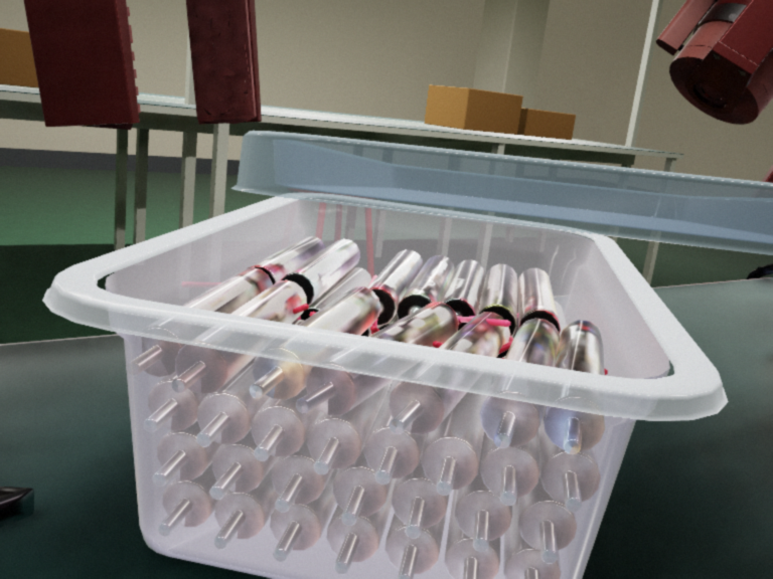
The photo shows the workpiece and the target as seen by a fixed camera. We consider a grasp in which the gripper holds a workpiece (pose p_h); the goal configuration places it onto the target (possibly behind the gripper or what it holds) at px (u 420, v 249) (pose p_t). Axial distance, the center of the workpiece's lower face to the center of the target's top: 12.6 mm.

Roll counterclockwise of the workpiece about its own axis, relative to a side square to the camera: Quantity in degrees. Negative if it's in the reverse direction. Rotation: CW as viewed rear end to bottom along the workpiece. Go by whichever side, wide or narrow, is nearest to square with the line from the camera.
3
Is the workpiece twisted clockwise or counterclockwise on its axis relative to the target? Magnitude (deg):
0°
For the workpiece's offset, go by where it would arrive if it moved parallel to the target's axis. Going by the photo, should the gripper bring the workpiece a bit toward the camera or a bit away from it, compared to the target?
A bit toward the camera, 9 mm.
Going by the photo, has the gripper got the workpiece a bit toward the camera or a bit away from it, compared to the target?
A bit away from the camera, 9 mm.
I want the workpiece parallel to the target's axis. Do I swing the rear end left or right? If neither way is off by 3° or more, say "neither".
neither
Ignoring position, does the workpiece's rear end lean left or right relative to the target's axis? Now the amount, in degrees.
1° left
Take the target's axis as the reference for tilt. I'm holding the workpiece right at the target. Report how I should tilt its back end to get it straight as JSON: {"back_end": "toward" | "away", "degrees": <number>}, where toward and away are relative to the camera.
{"back_end": "toward", "degrees": 6}
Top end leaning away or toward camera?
away
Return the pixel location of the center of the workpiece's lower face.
[541, 213]
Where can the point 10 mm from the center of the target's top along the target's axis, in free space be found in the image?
[425, 212]
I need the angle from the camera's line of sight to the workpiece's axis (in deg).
89
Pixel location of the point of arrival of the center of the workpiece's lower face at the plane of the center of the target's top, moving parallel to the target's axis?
[533, 258]
